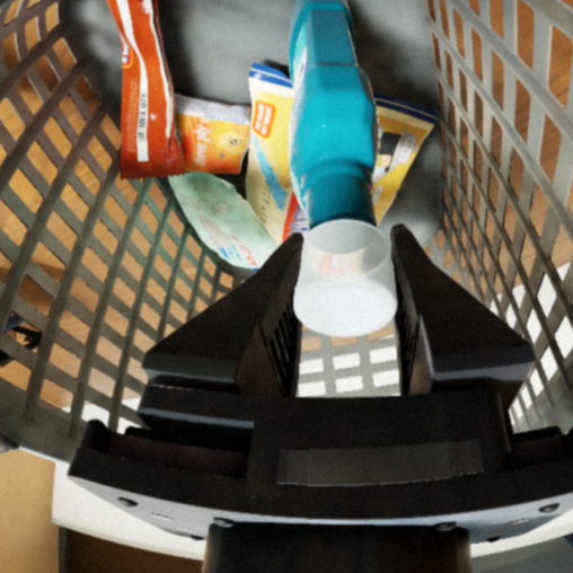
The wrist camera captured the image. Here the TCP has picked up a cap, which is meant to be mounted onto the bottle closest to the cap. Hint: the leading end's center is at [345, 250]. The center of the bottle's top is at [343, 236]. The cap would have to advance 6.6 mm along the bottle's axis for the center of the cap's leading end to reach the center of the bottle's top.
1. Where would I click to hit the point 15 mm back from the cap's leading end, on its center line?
[345, 283]
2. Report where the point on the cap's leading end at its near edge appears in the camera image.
[342, 218]
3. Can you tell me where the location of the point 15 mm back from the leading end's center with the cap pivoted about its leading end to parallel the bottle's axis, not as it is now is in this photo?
[349, 286]
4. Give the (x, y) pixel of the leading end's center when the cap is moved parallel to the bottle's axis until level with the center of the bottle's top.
[343, 236]
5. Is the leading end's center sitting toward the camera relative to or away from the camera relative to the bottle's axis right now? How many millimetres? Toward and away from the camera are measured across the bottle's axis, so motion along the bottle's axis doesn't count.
0 mm
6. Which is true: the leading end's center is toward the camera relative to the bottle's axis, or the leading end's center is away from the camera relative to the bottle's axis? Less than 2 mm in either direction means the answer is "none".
none
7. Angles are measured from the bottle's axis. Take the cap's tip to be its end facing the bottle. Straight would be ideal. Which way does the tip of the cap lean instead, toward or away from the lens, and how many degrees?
Away from the lens, 7°
